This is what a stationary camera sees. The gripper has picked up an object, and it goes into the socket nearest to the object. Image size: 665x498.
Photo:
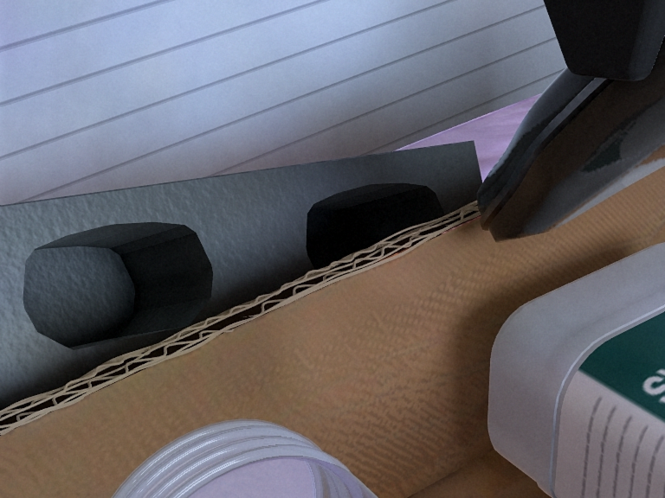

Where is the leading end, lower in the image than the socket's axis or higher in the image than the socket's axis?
Lower

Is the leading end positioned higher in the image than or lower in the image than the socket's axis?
Lower

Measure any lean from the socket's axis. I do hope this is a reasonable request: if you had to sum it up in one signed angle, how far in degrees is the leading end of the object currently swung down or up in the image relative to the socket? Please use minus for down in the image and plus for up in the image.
-19°

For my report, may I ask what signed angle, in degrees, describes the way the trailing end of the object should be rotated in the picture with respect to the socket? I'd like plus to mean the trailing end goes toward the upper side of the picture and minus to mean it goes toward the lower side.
-19°

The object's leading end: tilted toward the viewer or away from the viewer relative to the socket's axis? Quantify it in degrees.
0°

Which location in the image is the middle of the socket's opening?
(379, 233)

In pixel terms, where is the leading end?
(490, 225)

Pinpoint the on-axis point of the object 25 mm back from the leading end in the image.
(563, 166)

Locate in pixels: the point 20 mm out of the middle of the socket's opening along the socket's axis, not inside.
(434, 220)

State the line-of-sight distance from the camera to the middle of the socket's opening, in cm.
28.4 cm

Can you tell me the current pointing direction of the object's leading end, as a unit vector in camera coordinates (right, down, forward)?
[-0.46, 0.43, 0.78]

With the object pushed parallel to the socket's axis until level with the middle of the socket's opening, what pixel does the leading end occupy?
(381, 249)

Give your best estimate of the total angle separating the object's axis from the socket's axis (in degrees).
19
